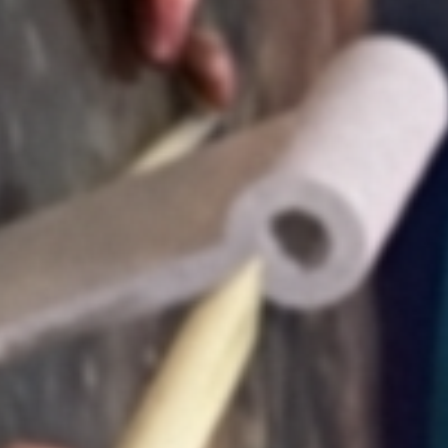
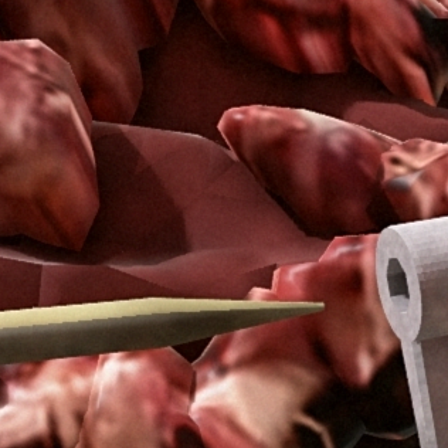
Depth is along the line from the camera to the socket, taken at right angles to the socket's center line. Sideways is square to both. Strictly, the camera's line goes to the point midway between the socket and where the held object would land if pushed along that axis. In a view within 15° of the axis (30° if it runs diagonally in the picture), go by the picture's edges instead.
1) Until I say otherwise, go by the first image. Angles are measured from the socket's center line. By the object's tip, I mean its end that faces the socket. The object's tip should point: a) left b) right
b

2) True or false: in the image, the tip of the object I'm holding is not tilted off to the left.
False

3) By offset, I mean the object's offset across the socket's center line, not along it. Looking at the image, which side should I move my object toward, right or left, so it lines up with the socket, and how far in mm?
Right, 1.7 mm

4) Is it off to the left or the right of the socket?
left

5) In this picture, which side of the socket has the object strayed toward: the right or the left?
It has strayed toward the left.

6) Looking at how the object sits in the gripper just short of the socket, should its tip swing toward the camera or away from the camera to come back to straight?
Its tip should swing 4° toward the camera.

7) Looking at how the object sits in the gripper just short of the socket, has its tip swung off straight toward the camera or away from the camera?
Its tip has swung 4° away from the camera.

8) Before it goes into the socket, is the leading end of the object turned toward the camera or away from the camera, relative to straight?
away
